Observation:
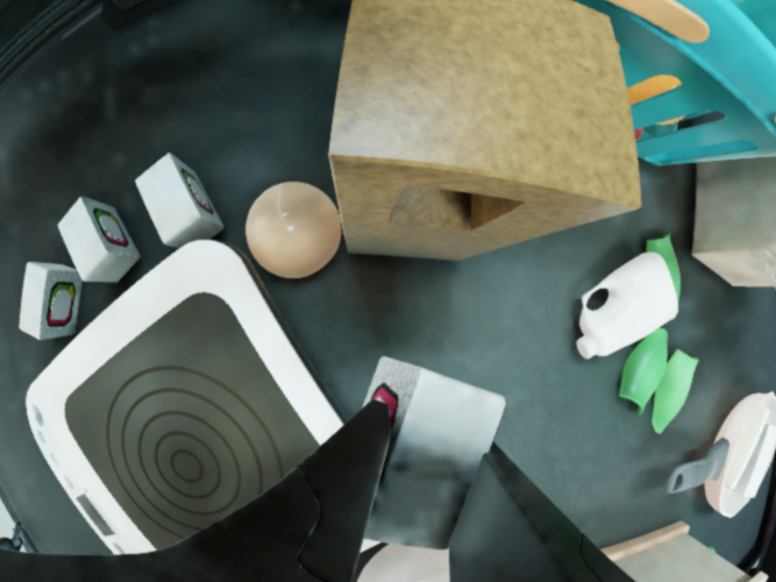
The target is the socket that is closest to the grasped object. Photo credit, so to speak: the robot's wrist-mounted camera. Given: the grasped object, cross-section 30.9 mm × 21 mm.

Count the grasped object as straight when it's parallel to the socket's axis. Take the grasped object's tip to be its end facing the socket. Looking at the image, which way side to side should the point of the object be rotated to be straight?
Left

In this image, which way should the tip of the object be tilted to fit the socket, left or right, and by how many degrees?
Left, 15 degrees

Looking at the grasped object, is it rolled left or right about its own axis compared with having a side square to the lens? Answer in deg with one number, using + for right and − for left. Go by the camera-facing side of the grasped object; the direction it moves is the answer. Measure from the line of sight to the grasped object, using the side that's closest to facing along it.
24

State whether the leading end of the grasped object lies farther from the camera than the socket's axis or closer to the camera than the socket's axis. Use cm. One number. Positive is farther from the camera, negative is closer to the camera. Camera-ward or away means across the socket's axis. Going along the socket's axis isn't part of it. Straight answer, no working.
0.54

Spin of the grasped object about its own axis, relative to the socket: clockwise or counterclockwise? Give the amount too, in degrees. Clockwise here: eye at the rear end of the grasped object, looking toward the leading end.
9° clockwise

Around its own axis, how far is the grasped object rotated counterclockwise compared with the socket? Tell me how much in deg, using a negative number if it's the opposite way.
-9

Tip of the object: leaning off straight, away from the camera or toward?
Away

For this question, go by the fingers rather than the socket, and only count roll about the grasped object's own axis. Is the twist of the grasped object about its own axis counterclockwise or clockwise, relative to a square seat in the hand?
clockwise
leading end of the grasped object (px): (437, 374)
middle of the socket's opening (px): (445, 212)
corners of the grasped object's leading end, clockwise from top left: (381, 355), (423, 367), (509, 397), (446, 378)
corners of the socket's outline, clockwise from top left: (403, 185), (528, 202), (472, 230), (386, 222)
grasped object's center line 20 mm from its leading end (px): (407, 455)
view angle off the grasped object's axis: 89°
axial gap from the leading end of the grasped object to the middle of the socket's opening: 3.56 cm
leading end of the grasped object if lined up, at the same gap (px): (436, 379)
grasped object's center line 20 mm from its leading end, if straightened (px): (430, 453)
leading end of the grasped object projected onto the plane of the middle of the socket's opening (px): (446, 218)
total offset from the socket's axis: 0.54 cm
